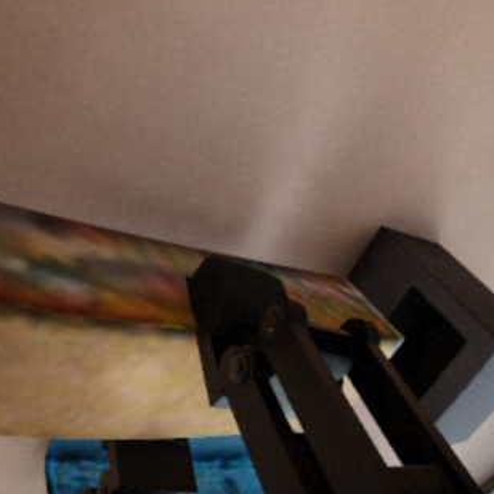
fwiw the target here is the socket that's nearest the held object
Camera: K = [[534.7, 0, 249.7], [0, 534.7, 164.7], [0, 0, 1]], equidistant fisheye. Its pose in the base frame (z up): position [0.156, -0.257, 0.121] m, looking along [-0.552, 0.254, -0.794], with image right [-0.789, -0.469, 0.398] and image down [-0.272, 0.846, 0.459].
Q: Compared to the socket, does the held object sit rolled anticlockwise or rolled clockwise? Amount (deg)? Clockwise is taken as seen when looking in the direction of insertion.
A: anticlockwise, 1°
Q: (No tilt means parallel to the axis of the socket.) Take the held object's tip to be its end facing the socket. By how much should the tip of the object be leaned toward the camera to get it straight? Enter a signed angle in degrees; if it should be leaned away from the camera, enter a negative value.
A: 5°
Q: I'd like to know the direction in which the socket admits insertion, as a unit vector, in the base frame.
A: [-1.00, 0.00, 0.00]
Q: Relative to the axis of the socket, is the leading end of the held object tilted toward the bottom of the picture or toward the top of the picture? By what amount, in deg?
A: up, 1°
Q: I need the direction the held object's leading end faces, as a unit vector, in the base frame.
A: [-1.00, 0.04, -0.08]
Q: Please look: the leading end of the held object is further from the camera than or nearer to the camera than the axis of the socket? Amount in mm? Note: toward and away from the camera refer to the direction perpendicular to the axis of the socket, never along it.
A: further, 0.8 mm
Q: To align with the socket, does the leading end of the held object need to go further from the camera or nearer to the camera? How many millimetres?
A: nearer, 0.8 mm
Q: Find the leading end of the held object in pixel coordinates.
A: (341, 350)
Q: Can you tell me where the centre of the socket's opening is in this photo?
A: (409, 350)
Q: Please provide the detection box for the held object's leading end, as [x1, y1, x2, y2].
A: [286, 276, 405, 424]
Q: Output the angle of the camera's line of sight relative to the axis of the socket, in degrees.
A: 36°
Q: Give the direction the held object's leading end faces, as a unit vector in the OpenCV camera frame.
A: [0.74, 0.26, 0.62]
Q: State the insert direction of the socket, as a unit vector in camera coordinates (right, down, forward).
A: [0.79, 0.27, 0.55]
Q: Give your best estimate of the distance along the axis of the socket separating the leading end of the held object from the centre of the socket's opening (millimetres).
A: 32.4 mm
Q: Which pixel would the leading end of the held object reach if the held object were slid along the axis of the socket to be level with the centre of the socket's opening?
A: (407, 353)
